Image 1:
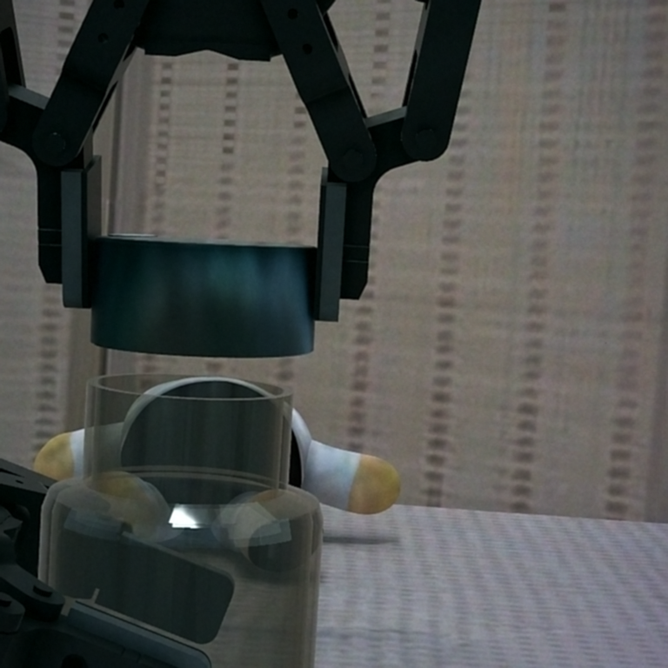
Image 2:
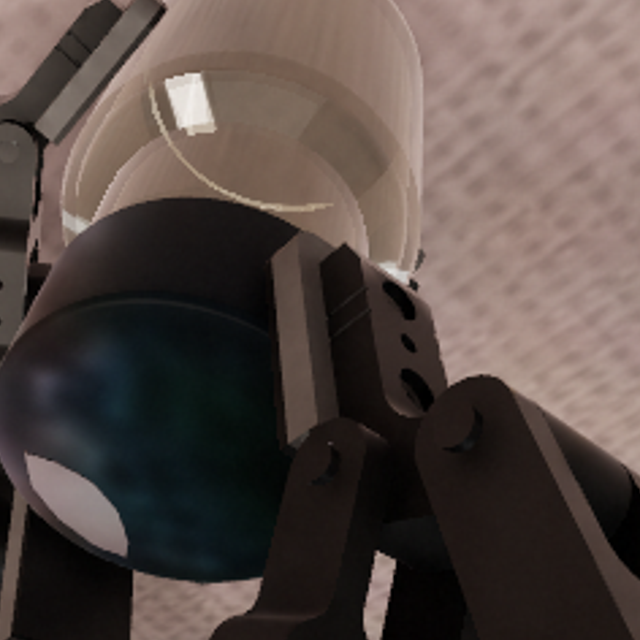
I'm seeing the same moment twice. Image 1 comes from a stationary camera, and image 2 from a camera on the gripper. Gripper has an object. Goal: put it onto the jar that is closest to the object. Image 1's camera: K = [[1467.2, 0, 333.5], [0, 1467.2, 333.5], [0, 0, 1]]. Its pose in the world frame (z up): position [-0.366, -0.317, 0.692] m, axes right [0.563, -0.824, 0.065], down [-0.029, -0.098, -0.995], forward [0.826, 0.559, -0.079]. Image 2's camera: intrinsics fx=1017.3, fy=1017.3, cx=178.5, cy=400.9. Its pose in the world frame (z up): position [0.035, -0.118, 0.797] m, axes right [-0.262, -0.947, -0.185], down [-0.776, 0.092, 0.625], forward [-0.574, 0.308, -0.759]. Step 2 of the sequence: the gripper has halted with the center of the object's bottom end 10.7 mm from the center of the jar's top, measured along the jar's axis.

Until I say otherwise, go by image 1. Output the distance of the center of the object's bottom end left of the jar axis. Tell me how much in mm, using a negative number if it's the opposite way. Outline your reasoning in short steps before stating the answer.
Leading end at (202, 346), jar at (191, 385)
Gap along the axis ≈ 10.7 mm
Pushed straight on, it lands at (200, 385)
Its miss has a component of 9.1 px right
Scale that way ≈ 3.74 px/mm
Offset = 9.1 / 3.74 = 2.4 mm
Final answer: -2.4

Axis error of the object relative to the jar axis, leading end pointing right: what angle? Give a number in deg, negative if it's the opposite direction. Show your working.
Leading end at (202, 346)
20 mm back along its center line: (205, 271)
If it were straight, that would be at (206, 271)
The difference has a component of 1.2 px left
At about 3.76 px/mm, that's 1.2 / 3.76 = 0.3 mm
Its back end leans asin(0.3 / 20) = 1° that way, so its leading end points right
Final answer: 1
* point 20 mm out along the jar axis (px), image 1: (195, 311)
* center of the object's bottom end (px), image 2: (204, 349)
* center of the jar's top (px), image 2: (209, 324)
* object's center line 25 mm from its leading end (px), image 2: (176, 444)
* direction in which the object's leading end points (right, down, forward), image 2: [0.19, -0.63, 0.75]
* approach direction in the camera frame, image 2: [0.19, -0.62, 0.76]
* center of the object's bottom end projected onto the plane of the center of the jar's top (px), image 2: (214, 314)
